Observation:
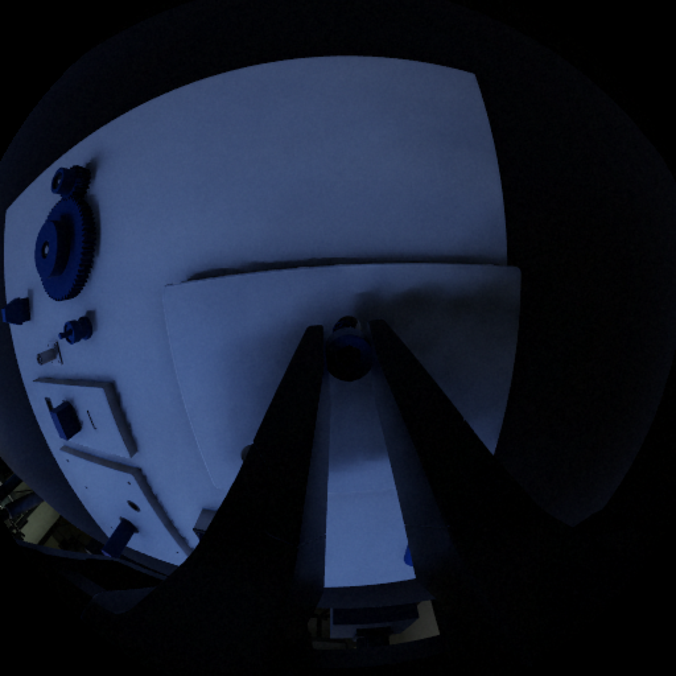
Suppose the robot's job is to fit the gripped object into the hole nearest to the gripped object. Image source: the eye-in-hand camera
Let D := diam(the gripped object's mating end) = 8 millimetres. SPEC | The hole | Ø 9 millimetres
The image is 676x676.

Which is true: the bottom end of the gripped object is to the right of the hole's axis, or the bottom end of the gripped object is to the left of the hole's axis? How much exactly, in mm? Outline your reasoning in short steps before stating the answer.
Leading end at (344, 330), hole at (348, 328)
Gap along the axis ≈ 2.4 mm
Pushed straight in, it lands at (343, 329)
Its miss has a component of 4.6 px to the left
Scale that way ≈ 2.78 px/mm
Offset = 4.6 / 2.78 = 1.7 mm
=> 1.7 mm left
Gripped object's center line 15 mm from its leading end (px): (346, 343)
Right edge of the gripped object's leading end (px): (355, 330)
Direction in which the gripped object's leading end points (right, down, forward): [-0.02, -0.28, 0.96]
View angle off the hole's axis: 13 degrees
